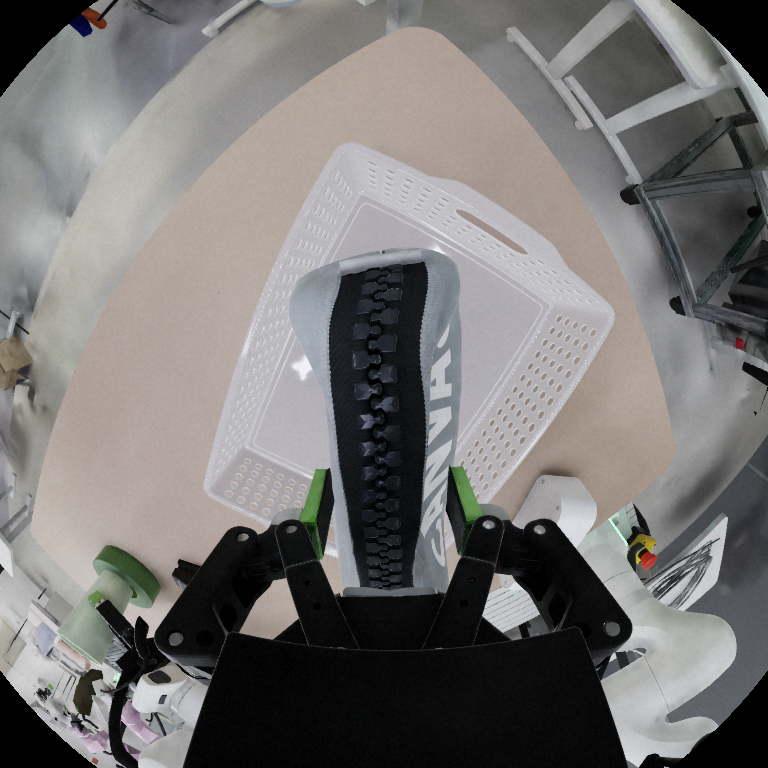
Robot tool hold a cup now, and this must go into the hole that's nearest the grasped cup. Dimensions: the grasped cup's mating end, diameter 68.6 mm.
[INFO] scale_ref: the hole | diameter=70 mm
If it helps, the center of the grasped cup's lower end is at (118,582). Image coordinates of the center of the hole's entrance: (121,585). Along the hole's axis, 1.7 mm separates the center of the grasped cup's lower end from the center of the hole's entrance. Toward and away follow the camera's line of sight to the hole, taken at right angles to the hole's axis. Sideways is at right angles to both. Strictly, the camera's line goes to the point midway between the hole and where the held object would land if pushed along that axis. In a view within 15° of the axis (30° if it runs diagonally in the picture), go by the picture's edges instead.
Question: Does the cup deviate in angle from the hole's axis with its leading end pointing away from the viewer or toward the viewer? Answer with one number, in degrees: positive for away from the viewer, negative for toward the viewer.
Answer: -1
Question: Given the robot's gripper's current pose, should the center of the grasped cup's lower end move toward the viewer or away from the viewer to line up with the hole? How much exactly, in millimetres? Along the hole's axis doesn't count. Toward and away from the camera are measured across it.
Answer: Can't tell exactly from this view: probably between 0.0 mm and 26.0 mm away. A closer look or another angle would help.
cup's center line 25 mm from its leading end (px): (112,592)
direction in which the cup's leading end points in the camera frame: [0.00, -0.36, 0.93]
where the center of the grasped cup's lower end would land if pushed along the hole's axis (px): (118,581)
